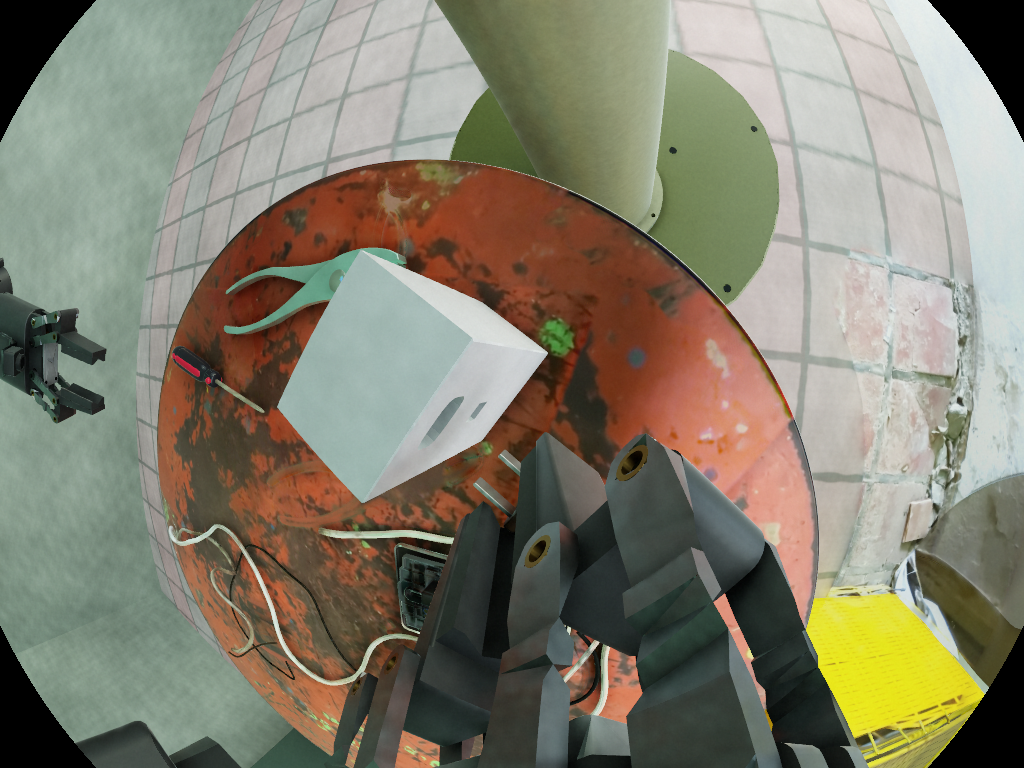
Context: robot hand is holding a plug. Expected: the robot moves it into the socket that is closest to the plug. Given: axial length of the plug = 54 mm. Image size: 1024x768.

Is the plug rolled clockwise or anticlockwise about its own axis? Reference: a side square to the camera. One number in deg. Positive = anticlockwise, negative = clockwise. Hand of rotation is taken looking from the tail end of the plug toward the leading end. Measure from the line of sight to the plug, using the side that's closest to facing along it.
23
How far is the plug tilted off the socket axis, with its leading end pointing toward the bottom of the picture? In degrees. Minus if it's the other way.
-2
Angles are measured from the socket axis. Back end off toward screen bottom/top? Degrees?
Toward screen bottom, 2°
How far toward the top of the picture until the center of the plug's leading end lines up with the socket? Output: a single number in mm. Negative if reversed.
1
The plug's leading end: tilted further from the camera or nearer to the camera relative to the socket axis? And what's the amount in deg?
Nearer, 4°
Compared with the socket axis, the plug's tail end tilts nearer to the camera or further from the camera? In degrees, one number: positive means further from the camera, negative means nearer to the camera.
4
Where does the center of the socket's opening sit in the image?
(441, 423)
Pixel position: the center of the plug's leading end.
(488, 467)
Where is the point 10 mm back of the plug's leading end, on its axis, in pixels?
(511, 487)
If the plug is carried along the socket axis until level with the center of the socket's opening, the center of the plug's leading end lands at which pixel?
(440, 424)
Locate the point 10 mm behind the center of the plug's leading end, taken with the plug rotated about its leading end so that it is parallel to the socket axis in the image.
(512, 487)
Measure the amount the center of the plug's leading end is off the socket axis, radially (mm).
1 mm
